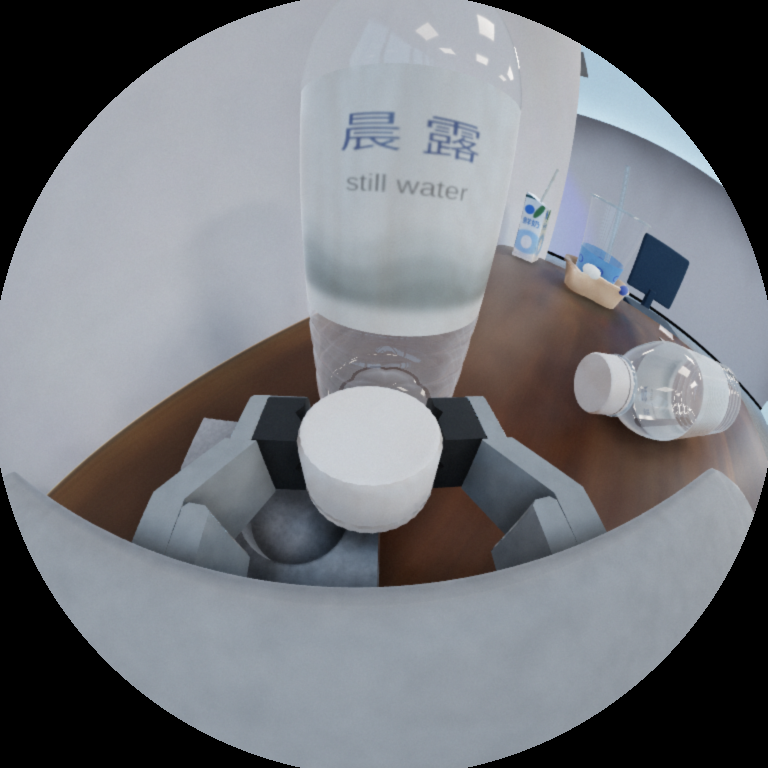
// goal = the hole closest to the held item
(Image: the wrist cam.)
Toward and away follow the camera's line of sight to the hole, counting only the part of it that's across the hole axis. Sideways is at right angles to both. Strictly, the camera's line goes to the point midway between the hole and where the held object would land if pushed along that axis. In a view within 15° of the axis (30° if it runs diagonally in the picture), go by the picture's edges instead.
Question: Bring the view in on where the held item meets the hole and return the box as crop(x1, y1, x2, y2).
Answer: crop(120, 300, 530, 710)
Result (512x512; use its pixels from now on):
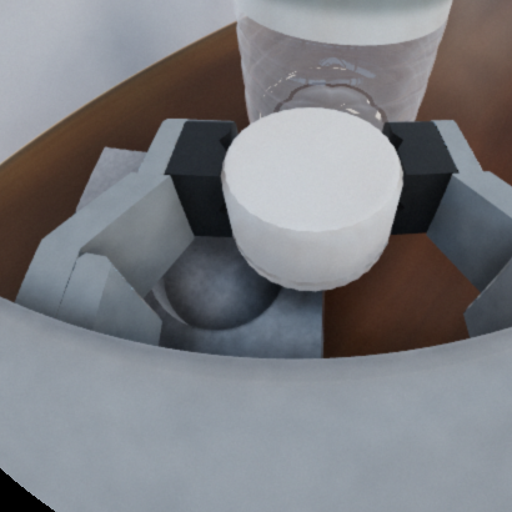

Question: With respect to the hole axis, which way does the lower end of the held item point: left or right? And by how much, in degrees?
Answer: 3° left

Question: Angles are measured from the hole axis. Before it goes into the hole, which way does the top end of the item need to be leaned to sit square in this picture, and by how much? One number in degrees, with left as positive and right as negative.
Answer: 3°

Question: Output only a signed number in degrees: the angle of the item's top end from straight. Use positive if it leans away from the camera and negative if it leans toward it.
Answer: 9

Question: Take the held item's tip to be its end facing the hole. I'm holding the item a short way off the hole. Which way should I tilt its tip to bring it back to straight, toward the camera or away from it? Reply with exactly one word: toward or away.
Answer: away
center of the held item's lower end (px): [311, 222]
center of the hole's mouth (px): [213, 259]
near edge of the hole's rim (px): [232, 328]
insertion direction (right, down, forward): [-0.06, 0.71, 0.70]
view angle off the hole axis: 24°
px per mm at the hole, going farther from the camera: 4.1
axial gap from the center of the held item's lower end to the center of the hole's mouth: 9 mm
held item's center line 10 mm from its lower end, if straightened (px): [312, 197]
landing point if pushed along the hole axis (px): [310, 239]
